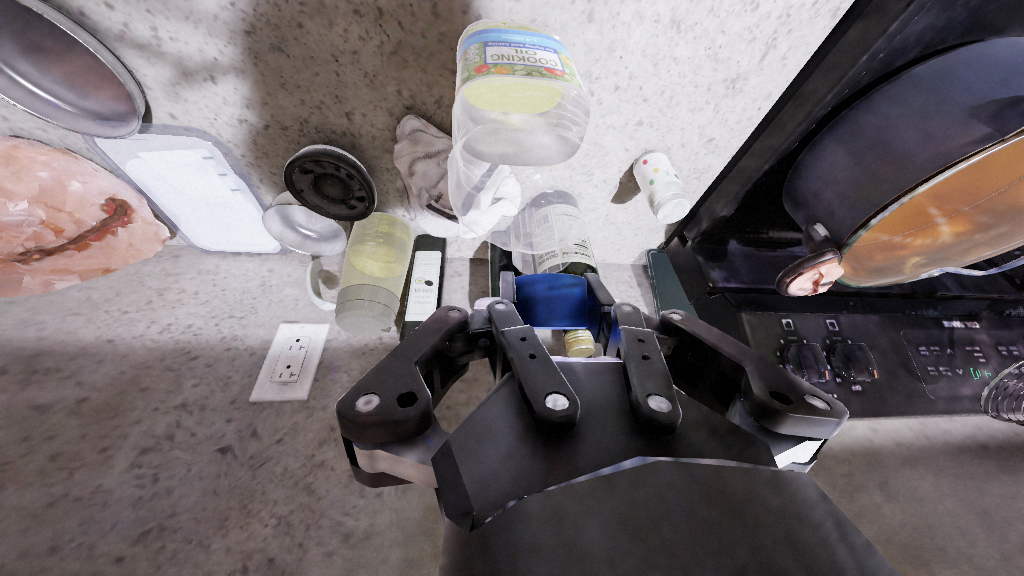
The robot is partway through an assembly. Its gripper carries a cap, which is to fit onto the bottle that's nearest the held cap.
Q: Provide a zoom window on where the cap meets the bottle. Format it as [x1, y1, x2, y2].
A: [440, 200, 610, 370]
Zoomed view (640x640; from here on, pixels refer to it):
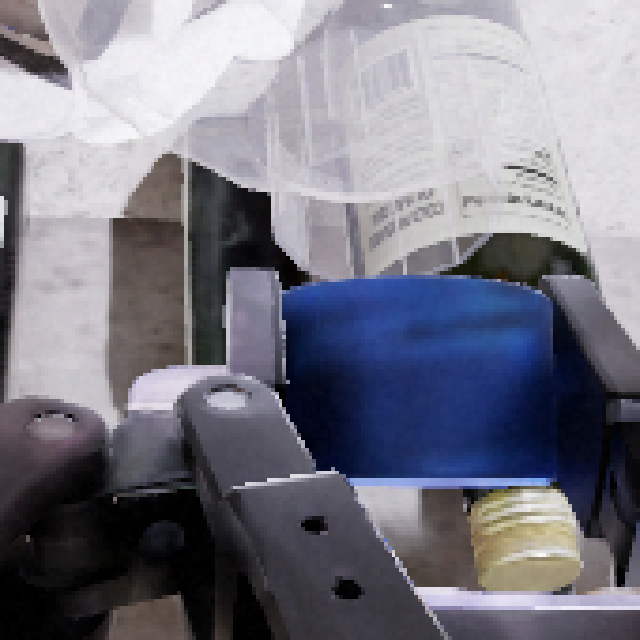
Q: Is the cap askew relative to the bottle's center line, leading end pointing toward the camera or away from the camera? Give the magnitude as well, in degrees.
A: 24 deg toward
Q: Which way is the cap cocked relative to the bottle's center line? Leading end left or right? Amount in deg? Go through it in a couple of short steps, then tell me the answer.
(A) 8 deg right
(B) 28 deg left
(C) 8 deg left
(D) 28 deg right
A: Leading end at (405, 302)
20 mm back along its center line: (406, 439)
If it were straight, that would be at (423, 421)
The difference has a component of 19.5 px left
At about 7.17 px/mm, that's 19.5 / 7.17 = 2.7 mm
Its back end leans asin(2.7 / 20) = 8° that way, so its leading end points right
Final answer: A
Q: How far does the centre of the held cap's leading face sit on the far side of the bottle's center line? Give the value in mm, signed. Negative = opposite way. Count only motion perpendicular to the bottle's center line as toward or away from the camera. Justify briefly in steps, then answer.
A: Leading end at (405, 302), bottle at (389, 216)
Gap along the axis ≈ 16.1 mm
Pushed straight on, it lands at (392, 218)
Its miss has a component of 2.5 px away from the camera
Scale that way ≈ 4.1 px/mm
Offset = 2.5 / 4.1 = 0.6 mm
Final answer: 0.6
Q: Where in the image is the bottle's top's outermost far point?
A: (399, 284)
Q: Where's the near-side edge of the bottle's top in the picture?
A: (376, 135)
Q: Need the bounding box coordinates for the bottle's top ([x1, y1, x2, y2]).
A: [273, 134, 505, 285]
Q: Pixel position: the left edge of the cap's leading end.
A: (263, 305)
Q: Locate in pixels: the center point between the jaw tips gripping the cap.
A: (398, 334)
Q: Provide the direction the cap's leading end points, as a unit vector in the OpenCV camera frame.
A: [0.01, -0.99, 0.16]
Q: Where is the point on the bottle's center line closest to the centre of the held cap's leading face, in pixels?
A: (402, 300)
